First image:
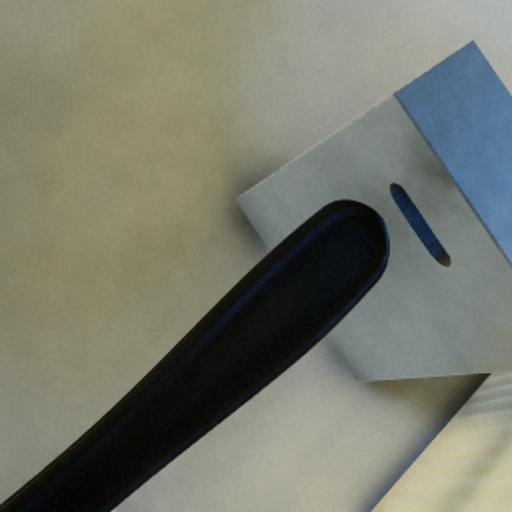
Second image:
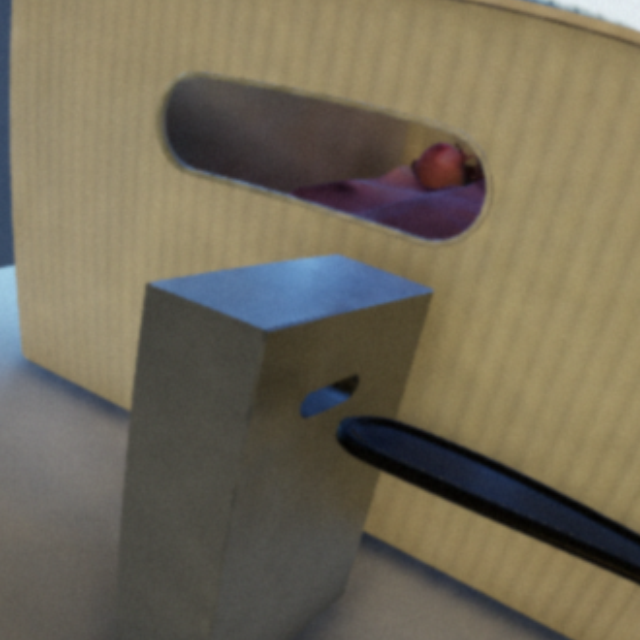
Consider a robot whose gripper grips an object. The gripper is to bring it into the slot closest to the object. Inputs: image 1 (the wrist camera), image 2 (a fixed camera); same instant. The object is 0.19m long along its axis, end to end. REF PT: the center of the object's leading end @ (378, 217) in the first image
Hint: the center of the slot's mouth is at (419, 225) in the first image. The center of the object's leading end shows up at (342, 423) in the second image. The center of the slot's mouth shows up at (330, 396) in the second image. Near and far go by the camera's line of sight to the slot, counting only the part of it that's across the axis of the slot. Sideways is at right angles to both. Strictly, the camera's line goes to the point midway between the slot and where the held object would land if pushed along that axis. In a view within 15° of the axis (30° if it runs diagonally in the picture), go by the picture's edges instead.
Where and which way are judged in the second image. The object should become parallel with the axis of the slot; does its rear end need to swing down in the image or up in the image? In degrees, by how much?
1° down
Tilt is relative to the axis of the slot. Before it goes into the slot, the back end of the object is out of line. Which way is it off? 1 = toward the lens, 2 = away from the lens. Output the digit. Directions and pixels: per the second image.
2
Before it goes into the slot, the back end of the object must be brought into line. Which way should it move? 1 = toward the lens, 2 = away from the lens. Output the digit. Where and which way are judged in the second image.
1
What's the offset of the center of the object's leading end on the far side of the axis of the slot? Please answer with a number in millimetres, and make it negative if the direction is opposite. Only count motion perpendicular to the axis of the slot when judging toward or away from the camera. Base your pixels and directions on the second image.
-5.7
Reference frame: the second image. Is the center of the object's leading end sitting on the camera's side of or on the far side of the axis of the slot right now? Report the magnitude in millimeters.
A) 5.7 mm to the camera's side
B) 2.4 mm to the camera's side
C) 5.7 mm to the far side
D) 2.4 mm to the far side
A
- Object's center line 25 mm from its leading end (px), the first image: (299, 289)
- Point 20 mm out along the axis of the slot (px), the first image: (357, 276)
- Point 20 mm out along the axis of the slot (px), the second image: (419, 437)
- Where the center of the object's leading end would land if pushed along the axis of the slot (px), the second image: (310, 409)
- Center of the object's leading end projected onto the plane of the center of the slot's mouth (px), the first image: (399, 200)
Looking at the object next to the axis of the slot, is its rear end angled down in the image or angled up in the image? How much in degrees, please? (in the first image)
3° down
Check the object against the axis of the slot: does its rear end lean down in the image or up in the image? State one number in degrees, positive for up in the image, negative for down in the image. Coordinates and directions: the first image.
-3
